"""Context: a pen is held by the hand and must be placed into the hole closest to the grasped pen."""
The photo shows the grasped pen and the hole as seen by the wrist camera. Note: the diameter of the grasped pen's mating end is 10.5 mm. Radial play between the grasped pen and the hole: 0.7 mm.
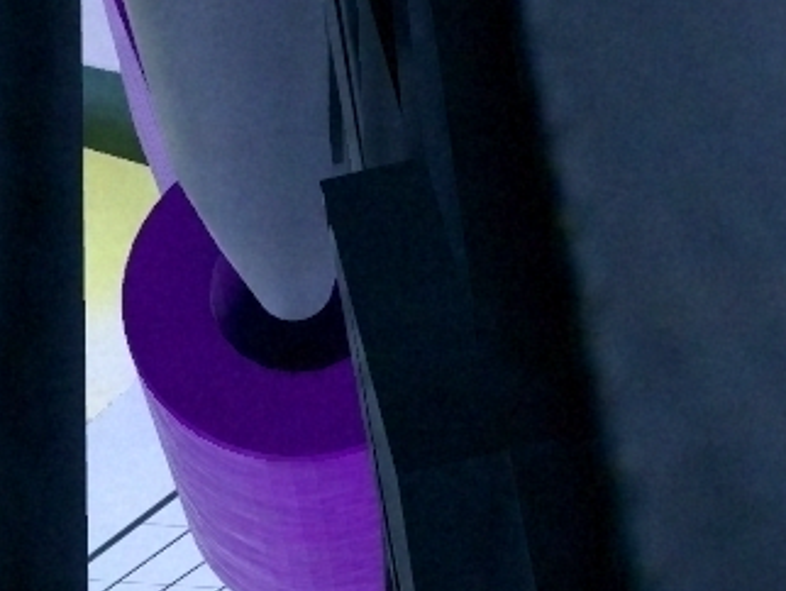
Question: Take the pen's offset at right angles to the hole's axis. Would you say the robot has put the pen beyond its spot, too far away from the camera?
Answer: No
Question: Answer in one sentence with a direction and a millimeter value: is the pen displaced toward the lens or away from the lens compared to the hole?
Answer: It is displaced 5.8 mm toward the lens.
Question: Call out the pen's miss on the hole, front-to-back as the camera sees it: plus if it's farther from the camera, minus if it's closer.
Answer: -5.8 mm
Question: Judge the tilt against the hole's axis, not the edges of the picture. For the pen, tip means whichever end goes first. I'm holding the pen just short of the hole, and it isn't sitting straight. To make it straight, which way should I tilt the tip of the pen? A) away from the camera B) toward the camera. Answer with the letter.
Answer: B
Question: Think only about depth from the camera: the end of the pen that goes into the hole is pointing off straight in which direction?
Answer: Away from the camera
